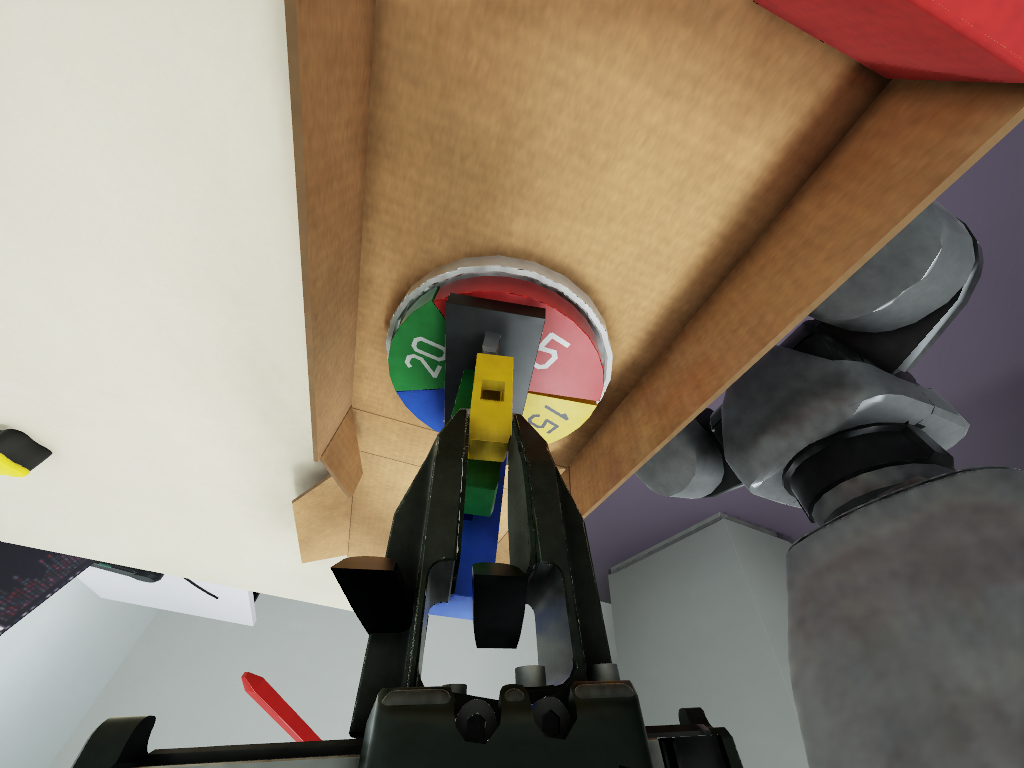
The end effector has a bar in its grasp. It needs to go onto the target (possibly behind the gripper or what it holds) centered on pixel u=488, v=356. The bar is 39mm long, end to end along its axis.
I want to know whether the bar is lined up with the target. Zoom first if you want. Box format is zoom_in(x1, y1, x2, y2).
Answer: zoom_in(440, 330, 560, 450)
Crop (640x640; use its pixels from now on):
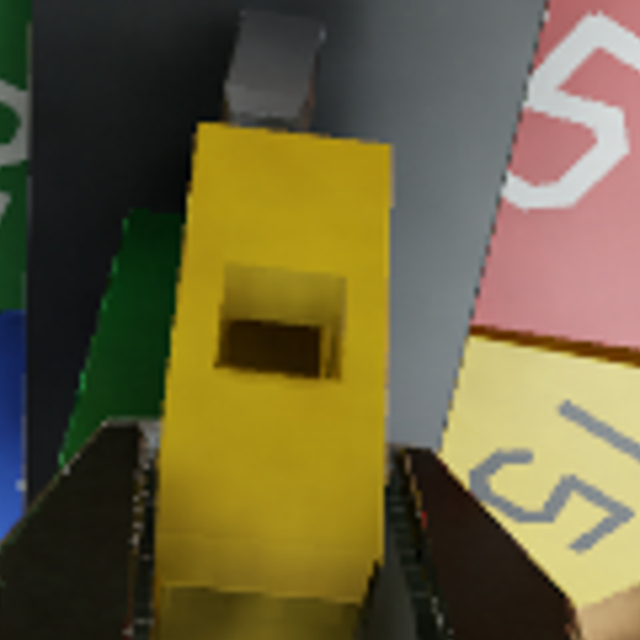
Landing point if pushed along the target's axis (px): (289, 177)
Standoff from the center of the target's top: 0.3 cm
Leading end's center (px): (285, 199)
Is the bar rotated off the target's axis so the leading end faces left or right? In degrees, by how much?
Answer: 4° left
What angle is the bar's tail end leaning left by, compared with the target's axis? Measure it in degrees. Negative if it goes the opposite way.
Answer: -4
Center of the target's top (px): (260, 141)
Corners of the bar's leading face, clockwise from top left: (198, 119), (391, 142), (365, 272), (185, 252)
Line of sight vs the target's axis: 39°
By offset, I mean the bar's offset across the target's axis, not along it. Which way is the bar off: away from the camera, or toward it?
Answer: away
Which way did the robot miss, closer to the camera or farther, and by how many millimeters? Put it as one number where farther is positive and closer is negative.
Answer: +3 mm
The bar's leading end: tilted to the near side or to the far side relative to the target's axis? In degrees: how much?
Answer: 4° to the near side
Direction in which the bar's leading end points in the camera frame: [0.02, -0.74, 0.68]
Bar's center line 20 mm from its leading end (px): (270, 407)
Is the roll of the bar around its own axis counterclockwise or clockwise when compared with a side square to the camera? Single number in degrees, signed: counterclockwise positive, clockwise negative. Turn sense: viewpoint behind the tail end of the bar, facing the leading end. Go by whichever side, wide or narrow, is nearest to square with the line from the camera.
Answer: -3
